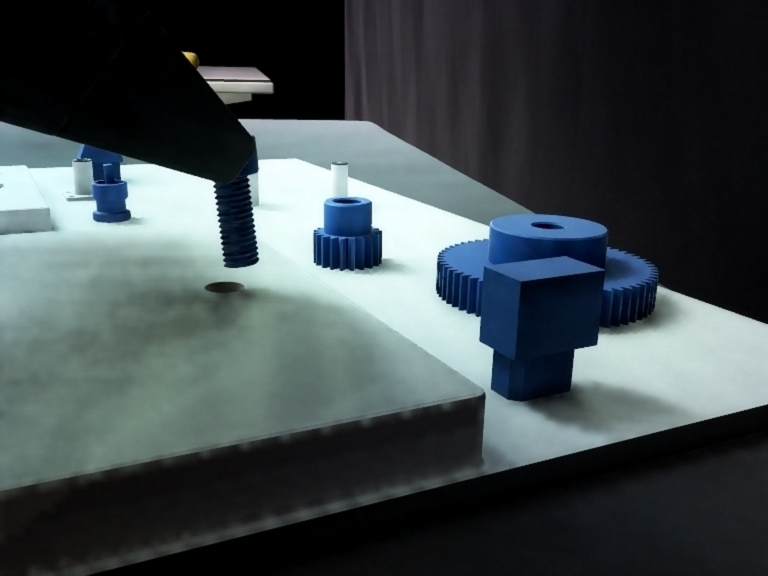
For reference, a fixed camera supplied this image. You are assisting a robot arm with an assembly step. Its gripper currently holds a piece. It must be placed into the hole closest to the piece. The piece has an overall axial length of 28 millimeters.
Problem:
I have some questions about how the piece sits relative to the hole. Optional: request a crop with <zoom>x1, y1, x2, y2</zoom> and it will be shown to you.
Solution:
<zoom>140, 160, 320, 340</zoom>
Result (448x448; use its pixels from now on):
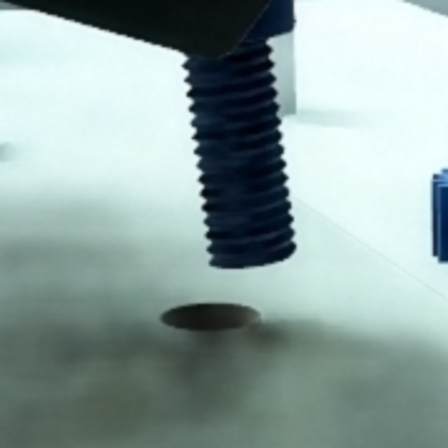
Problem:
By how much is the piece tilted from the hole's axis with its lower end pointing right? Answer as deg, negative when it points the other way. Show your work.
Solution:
Lower end at (253, 257)
10 mm back along its center line: (239, 150)
If it were straight, that would be at (250, 150)
The difference has a component of 11.0 px left
At about 11.3 px/mm, that's 11.0 / 11.3 = 1.0 mm
Its top leans asin(1.0 / 10) = 6° that way, so its lower end points right
Final answer: 6
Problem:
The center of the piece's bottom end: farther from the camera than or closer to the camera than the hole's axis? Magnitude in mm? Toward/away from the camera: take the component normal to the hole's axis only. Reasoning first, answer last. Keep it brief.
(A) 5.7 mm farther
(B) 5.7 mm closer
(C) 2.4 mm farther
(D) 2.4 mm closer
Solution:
Lower end at (253, 257), hole at (211, 315)
Gap along the axis ≈ 6.1 mm
Pushed straight in, it lands at (254, 321)
Its miss has a component of 7.4 px closer to the camera
Scale that way ≈ 3.06 px/mm
Offset = 7.4 / 3.06 = 2.4 mm
Final answer: D
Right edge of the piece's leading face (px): (298, 252)
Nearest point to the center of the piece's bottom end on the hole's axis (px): (209, 251)
